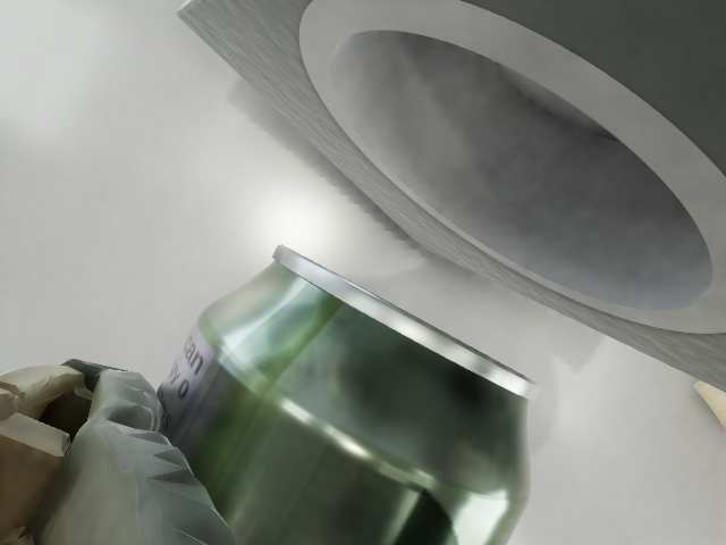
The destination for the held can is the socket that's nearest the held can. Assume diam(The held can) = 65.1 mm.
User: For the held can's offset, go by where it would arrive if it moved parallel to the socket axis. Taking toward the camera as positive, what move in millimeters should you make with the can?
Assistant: 5.5 mm

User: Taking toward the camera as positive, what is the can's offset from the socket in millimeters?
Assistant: -5.5 mm

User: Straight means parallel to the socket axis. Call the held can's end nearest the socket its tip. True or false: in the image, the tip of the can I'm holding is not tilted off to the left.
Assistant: False

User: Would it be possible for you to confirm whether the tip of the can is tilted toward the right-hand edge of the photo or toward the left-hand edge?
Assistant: It is tilted toward the left-hand edge.

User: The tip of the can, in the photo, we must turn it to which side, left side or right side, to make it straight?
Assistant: right
